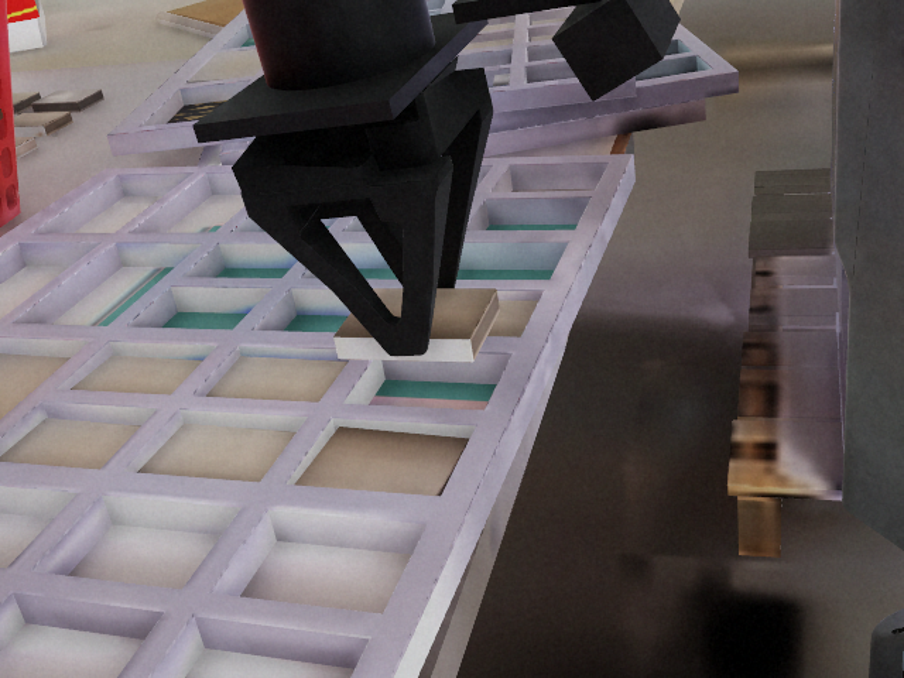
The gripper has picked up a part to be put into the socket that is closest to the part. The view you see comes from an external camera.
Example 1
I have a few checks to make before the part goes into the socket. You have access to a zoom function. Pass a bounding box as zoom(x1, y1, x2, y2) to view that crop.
zoom(250, 180, 600, 530)
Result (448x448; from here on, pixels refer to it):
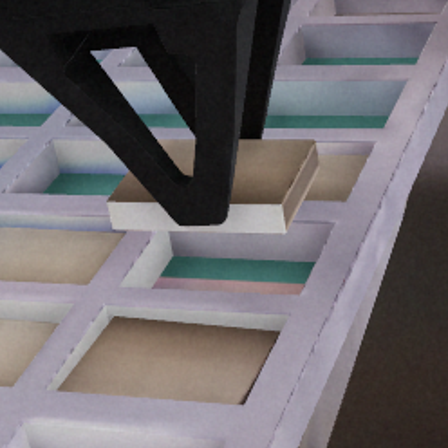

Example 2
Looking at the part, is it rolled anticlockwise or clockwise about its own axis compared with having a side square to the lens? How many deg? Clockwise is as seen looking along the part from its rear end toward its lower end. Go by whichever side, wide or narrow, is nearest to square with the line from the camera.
23.6° clockwise

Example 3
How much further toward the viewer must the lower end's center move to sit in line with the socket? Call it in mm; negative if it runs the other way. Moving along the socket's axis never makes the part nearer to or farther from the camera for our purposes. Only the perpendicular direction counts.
-2

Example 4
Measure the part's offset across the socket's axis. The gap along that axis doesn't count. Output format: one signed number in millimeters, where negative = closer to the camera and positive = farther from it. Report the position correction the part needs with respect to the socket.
2

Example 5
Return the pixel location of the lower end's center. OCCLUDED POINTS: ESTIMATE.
(218, 199)

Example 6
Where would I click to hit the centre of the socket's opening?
(228, 254)

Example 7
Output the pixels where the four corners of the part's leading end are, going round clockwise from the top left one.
(157, 167), (320, 168), (286, 235), (112, 230)

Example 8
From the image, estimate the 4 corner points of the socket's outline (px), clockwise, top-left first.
(165, 217), (336, 223), (299, 295), (116, 286)

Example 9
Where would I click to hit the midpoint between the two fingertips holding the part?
(219, 190)

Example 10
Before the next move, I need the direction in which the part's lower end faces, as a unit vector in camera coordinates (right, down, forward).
[0.15, 0.86, 0.48]

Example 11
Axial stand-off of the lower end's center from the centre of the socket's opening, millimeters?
20 mm

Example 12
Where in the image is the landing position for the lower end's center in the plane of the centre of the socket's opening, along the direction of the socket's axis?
(228, 257)
